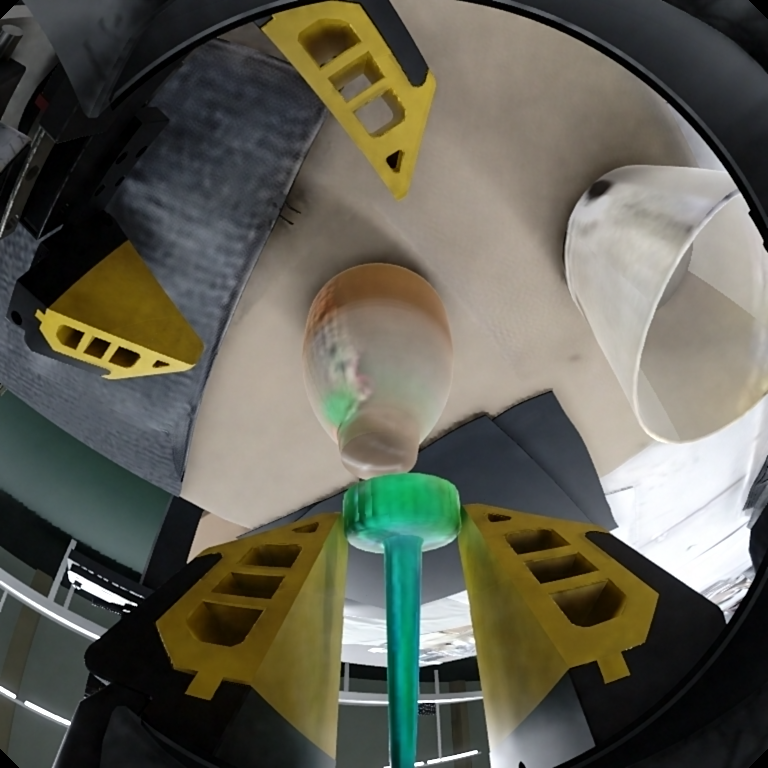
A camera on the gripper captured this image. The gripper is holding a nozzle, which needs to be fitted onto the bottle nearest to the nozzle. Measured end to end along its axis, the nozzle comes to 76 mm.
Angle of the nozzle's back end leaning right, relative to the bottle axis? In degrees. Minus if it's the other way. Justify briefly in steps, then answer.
Leading end at [400, 497]
50 mm back along its center line: [409, 681]
If it were straight, that would be at [408, 680]
The difference has a component of 2.2 px right
At about 4.52 px/mm, that's 2.2 / 4.52 = 0.5 mm
Its back end leans asin(0.5 / 50) = 1° that way, so its leading end points left
So: 1

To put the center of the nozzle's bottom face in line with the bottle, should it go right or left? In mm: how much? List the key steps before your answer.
Leading end at [400, 497], bottle at [378, 458]
Gap along the axis ≈ 16.8 mm
Pushed straight on, it lands at [398, 453]
Its miss has a component of 20.0 px right
Scale that way ≈ 3.2 px/mm
Offset = 20.0 / 3.2 = 6.2 mm
So: Left, 6.2 mm

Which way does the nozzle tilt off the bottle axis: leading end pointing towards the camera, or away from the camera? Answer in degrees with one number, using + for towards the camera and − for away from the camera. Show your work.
If it were straight, the nozzle would be seen about 56° from end-on
It's seen about 66° from end-on
Its back end leans 66 - 56 = 10° away from the camera, so its leading end points towards the camera
So: 10

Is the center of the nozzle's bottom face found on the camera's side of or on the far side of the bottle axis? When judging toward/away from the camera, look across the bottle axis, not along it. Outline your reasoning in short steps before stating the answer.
Leading end at [400, 497], bottle at [378, 458]
Gap along the axis ≈ 16.8 mm
Pushed straight on, it lands at [398, 453]
Its miss has a component of 5.1 px towards the camera
Scale that way ≈ 2.07 px/mm
Offset = 5.1 / 2.07 = 2.5 mm
So: Camera's side
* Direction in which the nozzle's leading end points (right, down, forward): [-0.02, -0.74, 0.67]
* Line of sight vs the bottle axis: 50°
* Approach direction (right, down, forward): [-0.01, -0.62, 0.79]
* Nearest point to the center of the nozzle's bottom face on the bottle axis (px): [378, 503]
